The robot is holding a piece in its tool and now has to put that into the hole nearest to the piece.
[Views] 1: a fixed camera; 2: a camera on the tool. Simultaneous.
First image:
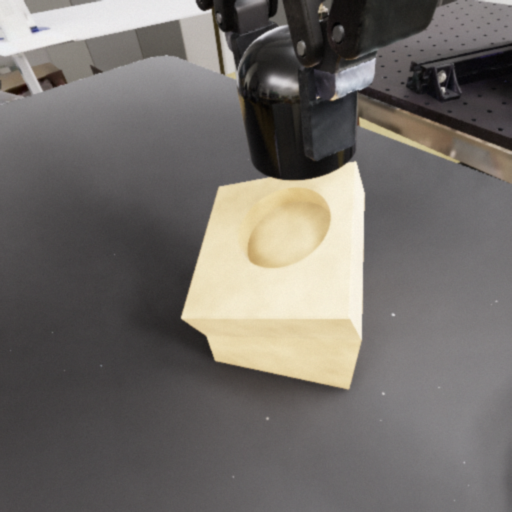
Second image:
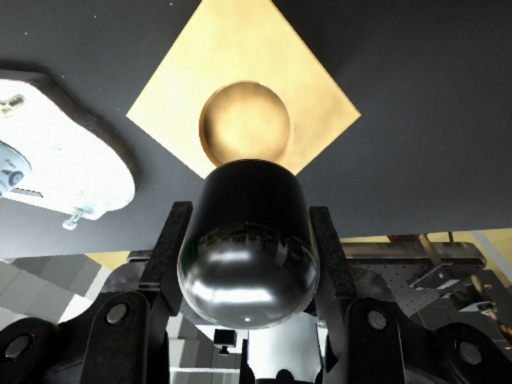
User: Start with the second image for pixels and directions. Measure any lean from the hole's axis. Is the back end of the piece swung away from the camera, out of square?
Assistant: Yes
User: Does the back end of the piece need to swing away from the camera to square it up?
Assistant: No
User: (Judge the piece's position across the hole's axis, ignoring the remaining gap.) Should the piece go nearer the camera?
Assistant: Yes
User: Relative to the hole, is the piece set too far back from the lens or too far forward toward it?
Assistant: Too far back from the lens, 29.5 mm.
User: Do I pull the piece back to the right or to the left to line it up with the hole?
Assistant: left
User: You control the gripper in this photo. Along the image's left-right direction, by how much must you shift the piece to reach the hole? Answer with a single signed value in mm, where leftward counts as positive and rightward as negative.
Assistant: +6.2 mm
